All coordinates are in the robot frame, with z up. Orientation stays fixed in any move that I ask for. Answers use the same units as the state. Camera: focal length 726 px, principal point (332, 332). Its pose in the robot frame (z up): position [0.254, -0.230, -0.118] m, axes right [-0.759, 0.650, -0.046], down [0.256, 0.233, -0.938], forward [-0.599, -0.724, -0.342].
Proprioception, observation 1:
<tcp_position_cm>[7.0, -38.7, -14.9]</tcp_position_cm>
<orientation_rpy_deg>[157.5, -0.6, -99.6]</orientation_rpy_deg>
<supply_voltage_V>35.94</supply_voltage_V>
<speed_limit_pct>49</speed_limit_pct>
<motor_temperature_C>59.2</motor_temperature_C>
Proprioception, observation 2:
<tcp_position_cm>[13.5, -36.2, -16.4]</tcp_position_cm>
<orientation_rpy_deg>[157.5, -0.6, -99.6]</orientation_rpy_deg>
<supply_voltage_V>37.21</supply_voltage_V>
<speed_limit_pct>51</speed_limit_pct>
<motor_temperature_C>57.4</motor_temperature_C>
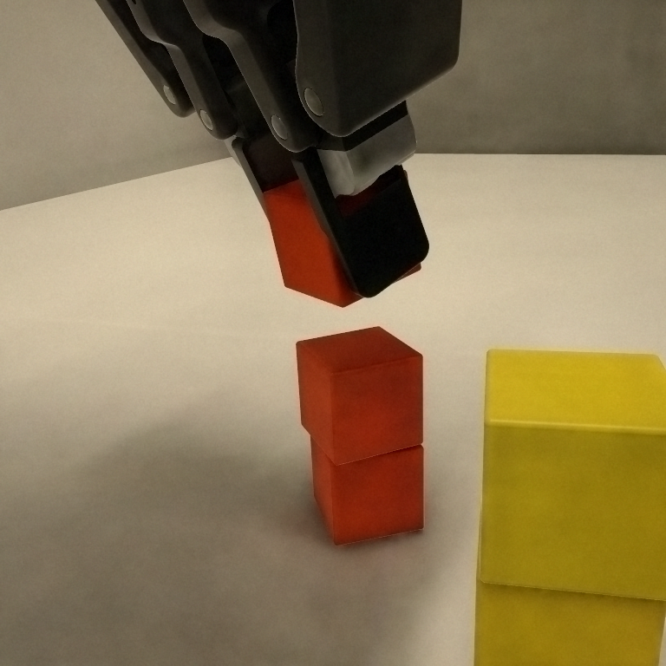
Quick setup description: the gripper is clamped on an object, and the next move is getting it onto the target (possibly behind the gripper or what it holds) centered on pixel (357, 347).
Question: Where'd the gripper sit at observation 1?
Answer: [7.0, -38.7, -14.9]
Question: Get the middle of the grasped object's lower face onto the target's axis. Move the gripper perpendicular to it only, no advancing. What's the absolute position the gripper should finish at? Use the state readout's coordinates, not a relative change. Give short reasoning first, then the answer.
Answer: Now at [13.5, -36.2, -16.4]
Move by [0.0, 0.1, 0.0]
x: 13.5 + 0.0 = 13.5
y: -36.2 + 0.1 = -36.1
z: -16.4 + 0.0 = -16.4
=> [13.5, -36.1, -16.4]
